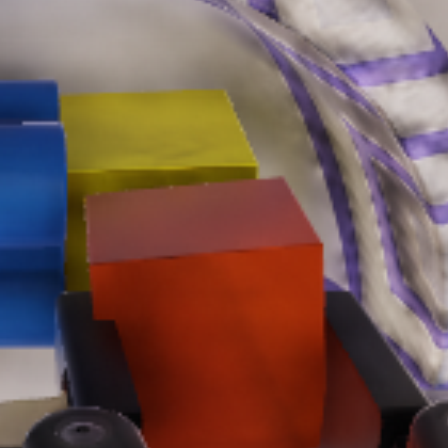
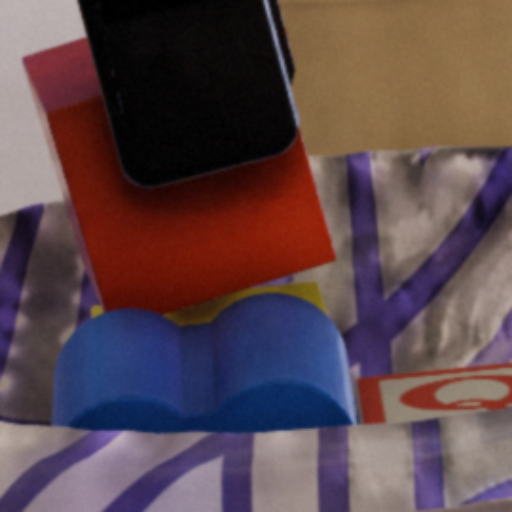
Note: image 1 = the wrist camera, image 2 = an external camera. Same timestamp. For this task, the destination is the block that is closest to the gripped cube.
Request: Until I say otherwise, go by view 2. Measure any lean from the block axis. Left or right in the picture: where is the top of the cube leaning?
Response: Left
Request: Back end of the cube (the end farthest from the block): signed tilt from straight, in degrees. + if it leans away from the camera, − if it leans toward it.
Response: -3°
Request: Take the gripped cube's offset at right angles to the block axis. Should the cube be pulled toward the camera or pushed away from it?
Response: pulled
